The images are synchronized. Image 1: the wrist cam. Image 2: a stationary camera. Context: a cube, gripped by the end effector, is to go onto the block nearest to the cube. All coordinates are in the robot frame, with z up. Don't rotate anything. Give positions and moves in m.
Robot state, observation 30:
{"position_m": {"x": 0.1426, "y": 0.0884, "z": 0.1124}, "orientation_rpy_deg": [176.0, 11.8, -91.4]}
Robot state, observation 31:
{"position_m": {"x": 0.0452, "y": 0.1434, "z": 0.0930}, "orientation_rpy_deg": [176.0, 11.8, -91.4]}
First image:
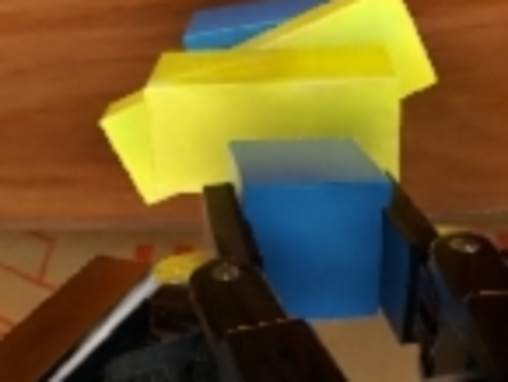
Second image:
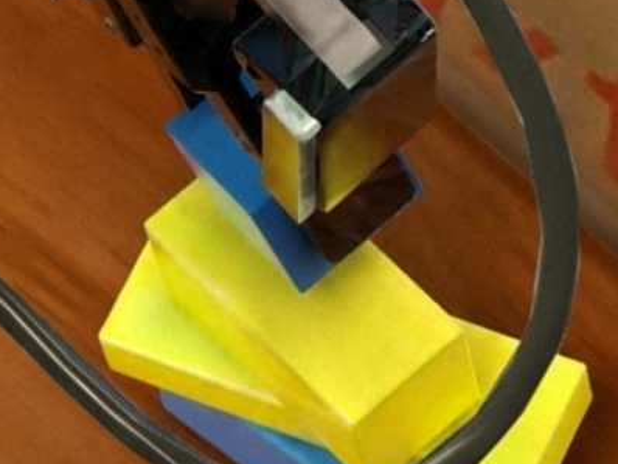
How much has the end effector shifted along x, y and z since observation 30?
{"x": -0.0974, "y": 0.0550, "z": -0.0194}
